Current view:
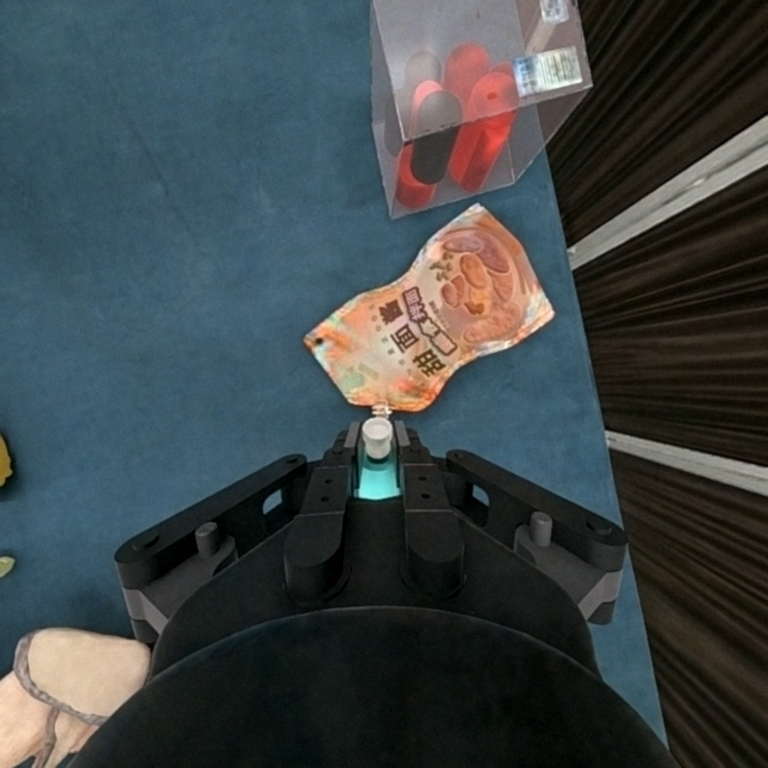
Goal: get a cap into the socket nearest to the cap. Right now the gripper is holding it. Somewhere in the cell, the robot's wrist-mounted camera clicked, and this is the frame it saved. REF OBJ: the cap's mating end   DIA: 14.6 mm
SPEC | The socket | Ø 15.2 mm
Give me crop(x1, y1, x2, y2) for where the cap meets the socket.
crop(320, 400, 420, 500)
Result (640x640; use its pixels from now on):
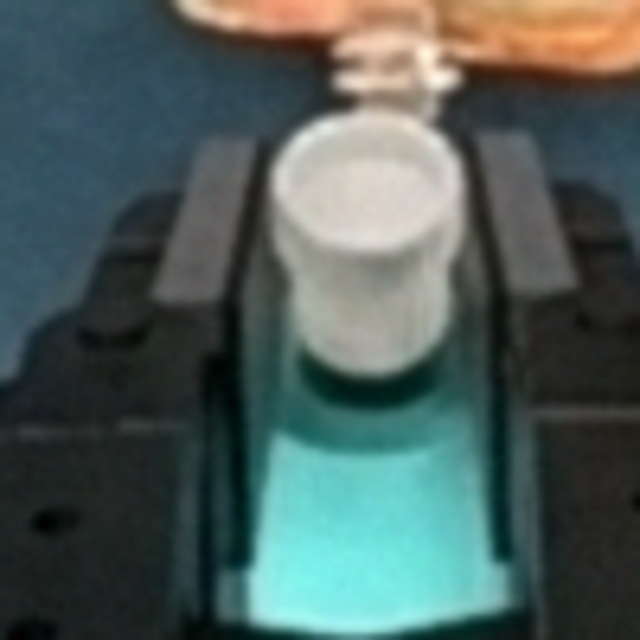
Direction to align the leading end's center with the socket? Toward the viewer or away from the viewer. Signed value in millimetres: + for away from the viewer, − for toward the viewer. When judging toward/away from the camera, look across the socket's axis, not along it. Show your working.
Leading end at [371, 312], socket at [372, 359]
Gap along the axis ≈ 8.3 mm
Pushed straight in, it lands at [373, 380]
Its miss has a component of 21.3 px toward the viewer
Scale that way ≈ 6.83 px/mm
Offset = 21.3 / 6.83 = 3.1 mm
Final answer: 3.1
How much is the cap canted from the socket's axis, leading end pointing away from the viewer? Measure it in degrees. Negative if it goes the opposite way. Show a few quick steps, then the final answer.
If it were straight, the cap would be seen about 51° from end-on
It's seen about 38° from end-on
Its rear end leans 51 - 38 = 13° toward the viewer, so its leading end points away from the viewer
Final answer: 13
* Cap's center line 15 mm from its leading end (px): [367, 209]
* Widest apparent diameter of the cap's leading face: 152 px
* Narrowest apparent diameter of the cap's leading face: 124 px
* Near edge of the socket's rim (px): [374, 412]
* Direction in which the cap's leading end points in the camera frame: [0.01, 0.78, 0.62]
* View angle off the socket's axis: 49°
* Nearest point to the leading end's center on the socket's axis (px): [371, 292]
